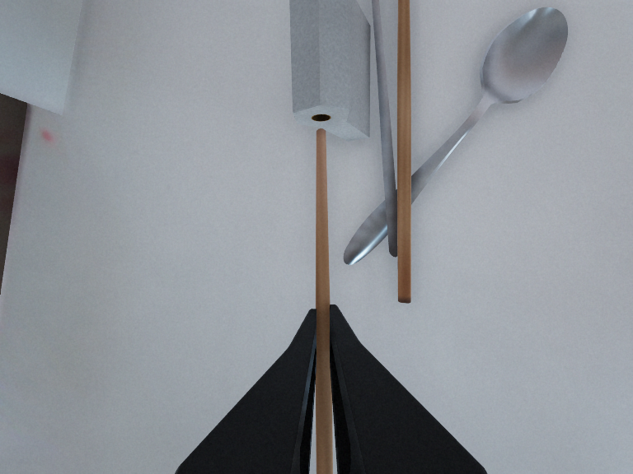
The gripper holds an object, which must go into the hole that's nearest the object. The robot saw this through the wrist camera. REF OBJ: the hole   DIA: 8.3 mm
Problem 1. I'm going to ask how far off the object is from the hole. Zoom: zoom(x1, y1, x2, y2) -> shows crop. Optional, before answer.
zoom(270, 100, 370, 200)
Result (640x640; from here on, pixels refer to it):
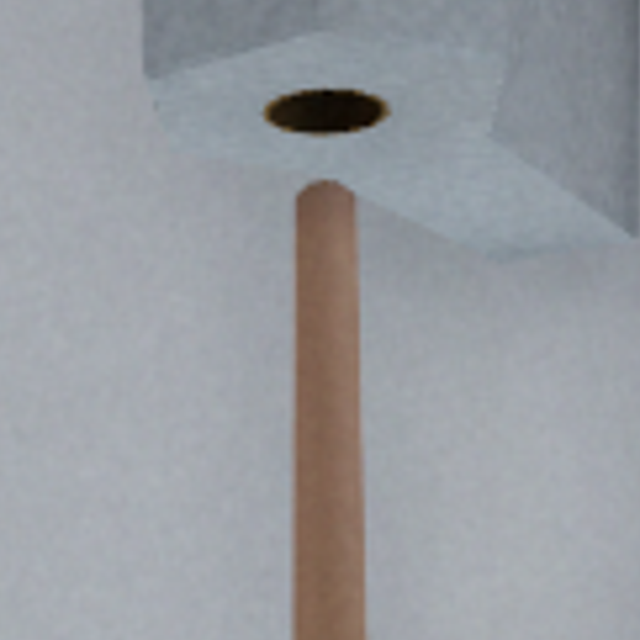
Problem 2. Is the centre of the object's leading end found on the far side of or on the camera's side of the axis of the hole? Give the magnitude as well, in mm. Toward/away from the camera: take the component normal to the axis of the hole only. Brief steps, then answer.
Leading end at (325, 190), hole at (326, 112)
Gap along the axis ≈ 5.3 mm
Pushed straight in, it lands at (324, 114)
Its miss has a component of 1.6 px away from the camera
Scale that way ≈ 5.15 px/mm
Offset = 1.6 / 5.15 = 0.3 mm
Answer: Far side, 0.3 mm
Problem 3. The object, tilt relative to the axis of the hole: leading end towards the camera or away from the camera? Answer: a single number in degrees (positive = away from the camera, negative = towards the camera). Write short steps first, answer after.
If it were straight, the object would be seen about 73° from end-on
It's seen about 66° from end-on
Its rear end leans 73 - 66 = 7° towards the camera, so its leading end points away from the camera
Answer: 7
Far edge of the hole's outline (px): (326, 133)
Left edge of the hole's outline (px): (267, 114)
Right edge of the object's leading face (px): (357, 189)
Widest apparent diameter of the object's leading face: 64 px
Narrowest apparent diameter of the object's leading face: 28 px
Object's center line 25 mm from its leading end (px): (328, 534)
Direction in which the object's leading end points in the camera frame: [-0.01, -1.00, 0.01]
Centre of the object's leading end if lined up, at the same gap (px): (327, 189)
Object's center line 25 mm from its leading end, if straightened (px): (330, 541)
